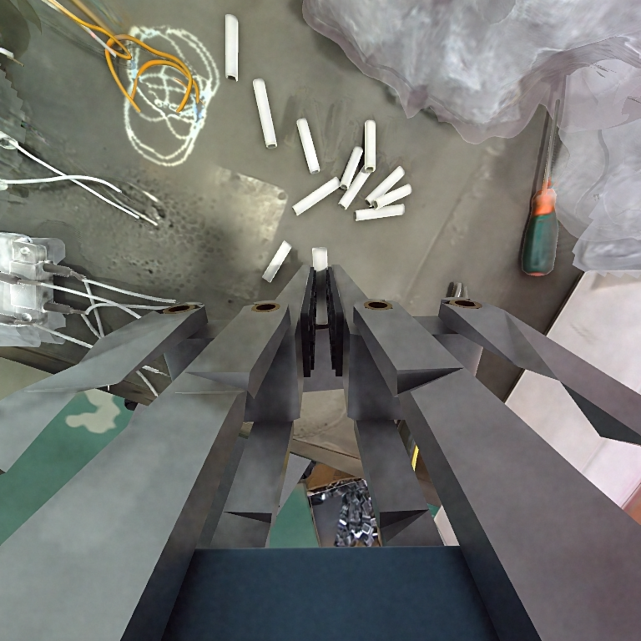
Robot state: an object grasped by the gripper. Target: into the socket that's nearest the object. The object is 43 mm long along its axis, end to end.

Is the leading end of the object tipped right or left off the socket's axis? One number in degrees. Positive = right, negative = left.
-3

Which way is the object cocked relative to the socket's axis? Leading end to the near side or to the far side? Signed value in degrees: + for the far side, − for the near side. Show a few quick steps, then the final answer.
If it were straight, the object would be seen about 78° from end-on
It's seen about 69° from end-on
Its back end leans 78 - 69 = 9° to the near side, so its leading end points to the far side
=> +9

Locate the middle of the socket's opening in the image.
(321, 326)

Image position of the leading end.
(322, 322)

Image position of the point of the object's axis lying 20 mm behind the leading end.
(321, 289)

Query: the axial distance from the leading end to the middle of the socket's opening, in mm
3.4

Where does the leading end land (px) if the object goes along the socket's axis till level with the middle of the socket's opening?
(322, 328)

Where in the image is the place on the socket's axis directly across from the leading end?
(321, 321)

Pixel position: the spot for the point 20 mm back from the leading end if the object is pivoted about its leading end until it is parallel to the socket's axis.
(319, 288)

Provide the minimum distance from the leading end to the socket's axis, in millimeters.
4.3
